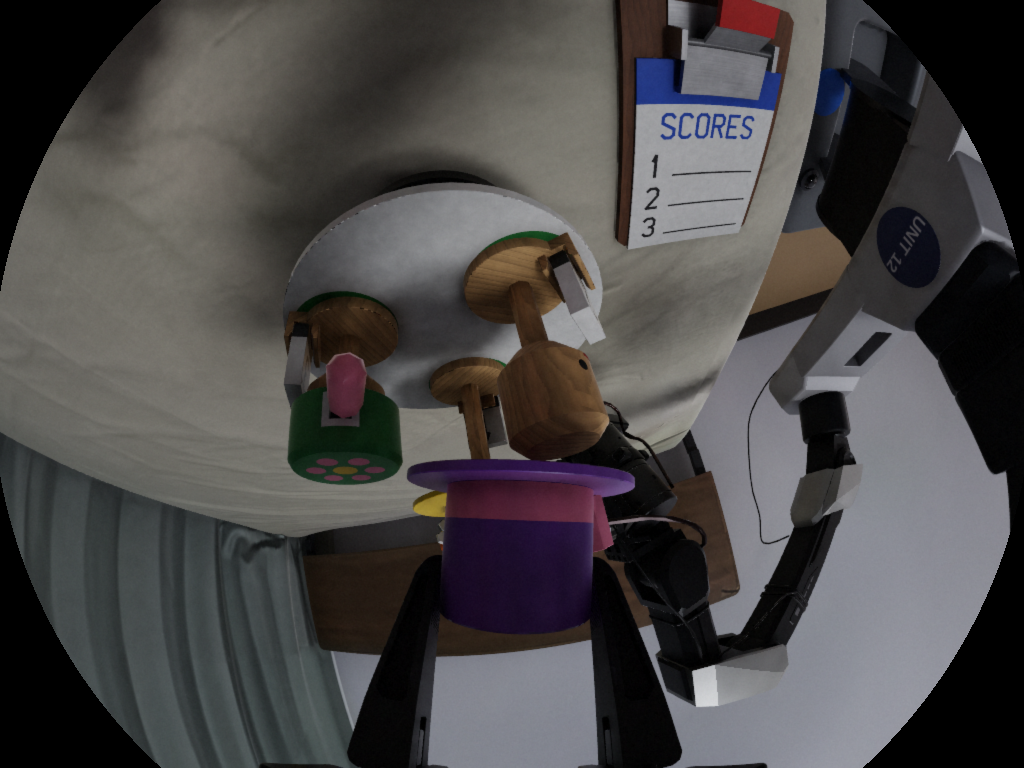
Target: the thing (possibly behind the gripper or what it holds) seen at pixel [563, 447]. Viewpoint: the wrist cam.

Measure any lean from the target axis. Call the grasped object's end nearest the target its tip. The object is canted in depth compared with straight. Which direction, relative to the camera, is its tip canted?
Toward the camera

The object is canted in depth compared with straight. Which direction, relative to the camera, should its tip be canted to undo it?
Away from the camera

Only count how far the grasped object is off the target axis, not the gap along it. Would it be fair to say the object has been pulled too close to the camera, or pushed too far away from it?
pulled

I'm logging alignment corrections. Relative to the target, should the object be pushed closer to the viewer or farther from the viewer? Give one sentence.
It should be pushed farther from the viewer.

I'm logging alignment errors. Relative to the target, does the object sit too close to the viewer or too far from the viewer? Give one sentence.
It sits too close to the viewer.

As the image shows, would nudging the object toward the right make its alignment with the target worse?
No

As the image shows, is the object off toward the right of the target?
No

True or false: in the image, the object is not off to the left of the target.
False

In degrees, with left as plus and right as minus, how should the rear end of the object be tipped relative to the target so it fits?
-14°

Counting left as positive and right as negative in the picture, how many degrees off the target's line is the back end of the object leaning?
14°

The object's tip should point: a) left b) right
a
